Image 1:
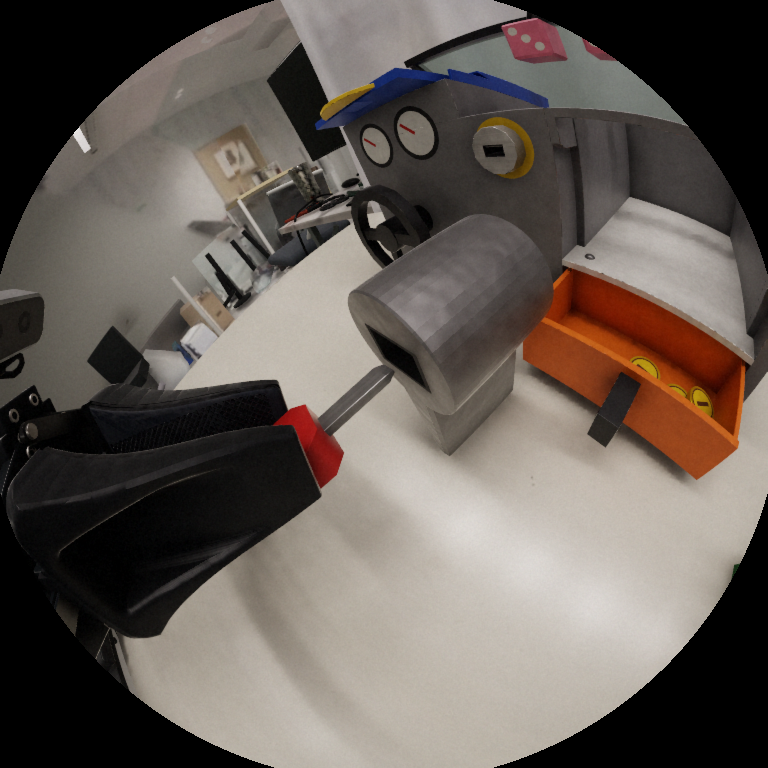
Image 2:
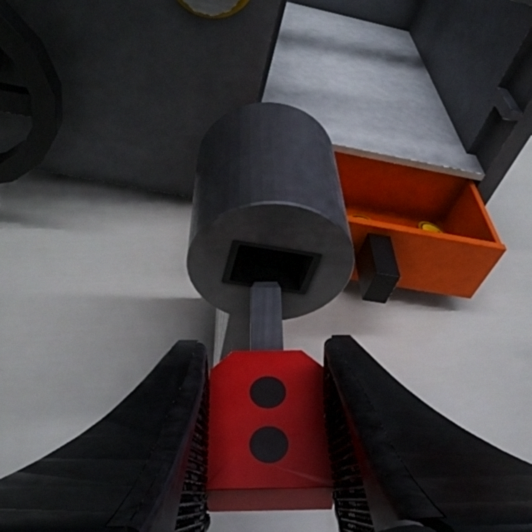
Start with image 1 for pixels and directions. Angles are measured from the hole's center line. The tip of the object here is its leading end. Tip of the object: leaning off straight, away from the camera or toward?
Toward
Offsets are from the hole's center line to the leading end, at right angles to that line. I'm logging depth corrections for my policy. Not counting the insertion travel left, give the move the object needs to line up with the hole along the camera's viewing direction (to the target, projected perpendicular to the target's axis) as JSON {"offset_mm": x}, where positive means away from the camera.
{"offset_mm": -2.3}
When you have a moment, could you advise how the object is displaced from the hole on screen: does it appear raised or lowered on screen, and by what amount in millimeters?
Lowered, 1.0 mm
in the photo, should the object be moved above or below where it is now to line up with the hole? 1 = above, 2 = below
1
